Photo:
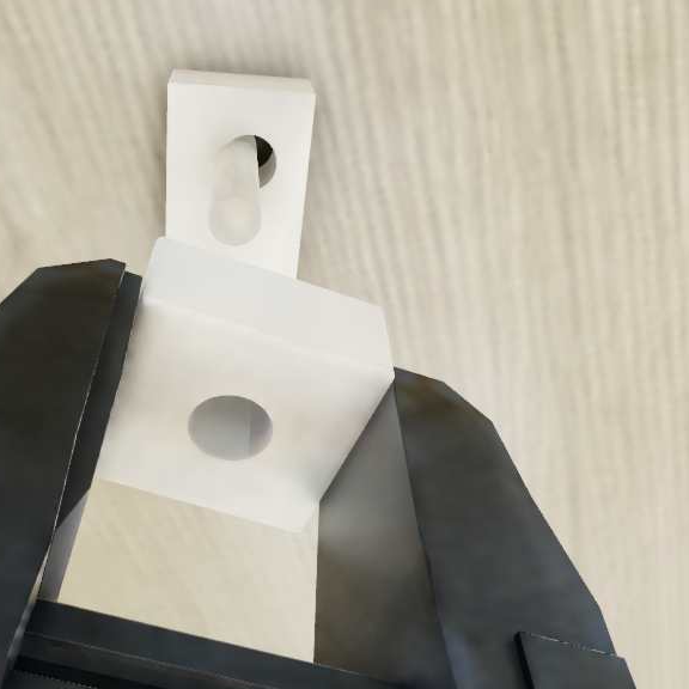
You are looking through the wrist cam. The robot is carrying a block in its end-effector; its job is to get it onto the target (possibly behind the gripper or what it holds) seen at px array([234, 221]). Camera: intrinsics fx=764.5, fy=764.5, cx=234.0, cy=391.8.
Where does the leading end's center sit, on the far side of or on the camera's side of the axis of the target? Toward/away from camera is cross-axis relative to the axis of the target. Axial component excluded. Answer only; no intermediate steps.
Far side
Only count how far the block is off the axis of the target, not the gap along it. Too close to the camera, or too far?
Too far.
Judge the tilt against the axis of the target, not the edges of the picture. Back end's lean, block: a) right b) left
b
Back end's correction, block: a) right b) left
a
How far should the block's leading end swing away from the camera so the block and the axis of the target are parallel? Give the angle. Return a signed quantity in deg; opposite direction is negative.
+6
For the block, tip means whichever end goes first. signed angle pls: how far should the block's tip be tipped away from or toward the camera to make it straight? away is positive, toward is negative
+6°
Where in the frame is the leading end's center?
(237, 358)
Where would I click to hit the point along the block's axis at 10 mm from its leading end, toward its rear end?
(233, 404)
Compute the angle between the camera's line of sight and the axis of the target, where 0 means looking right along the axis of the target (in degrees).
20
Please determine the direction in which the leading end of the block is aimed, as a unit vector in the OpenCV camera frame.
[0.06, -0.62, 0.78]
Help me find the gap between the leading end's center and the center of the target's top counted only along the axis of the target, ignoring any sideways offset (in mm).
34
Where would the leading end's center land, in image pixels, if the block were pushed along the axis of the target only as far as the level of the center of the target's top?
(238, 260)
